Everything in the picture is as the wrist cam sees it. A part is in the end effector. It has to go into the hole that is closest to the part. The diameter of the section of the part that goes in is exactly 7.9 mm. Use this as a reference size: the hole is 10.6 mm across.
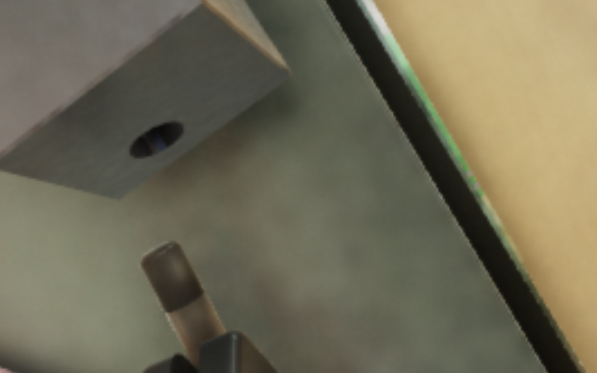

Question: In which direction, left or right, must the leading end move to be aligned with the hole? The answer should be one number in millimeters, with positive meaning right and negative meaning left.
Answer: 8.8
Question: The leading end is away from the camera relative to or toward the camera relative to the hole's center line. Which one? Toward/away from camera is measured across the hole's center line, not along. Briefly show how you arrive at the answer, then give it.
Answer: Leading end at (156, 248), hole at (156, 140)
Gap along the axis ≈ 15.2 mm
Pushed straight in, it lands at (119, 176)
Its miss has a component of 14.5 px away from the camera
Scale that way ≈ 2.25 px/mm
Offset = 14.5 / 2.25 = 6.4 mm
So: Away
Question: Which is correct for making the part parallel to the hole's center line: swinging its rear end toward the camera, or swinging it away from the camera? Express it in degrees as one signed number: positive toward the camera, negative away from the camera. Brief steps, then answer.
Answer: If it were straight, the part would be seen about 73° from end-on
It's seen about 98° from end-on
Its rear end leans 98 - 73 = 25° away from the camera, so its leading end points toward the camera
So: 25
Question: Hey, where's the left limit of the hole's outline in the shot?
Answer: (129, 154)
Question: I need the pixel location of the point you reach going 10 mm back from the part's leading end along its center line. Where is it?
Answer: (183, 299)
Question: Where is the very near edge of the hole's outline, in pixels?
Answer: (151, 128)
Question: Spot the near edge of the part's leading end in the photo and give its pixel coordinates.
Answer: (157, 251)
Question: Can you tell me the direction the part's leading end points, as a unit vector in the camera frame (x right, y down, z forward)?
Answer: [-0.46, -0.89, -0.04]
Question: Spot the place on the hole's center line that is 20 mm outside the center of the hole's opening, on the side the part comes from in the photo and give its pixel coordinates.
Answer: (210, 238)
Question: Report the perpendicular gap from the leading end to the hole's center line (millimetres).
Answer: 10.9
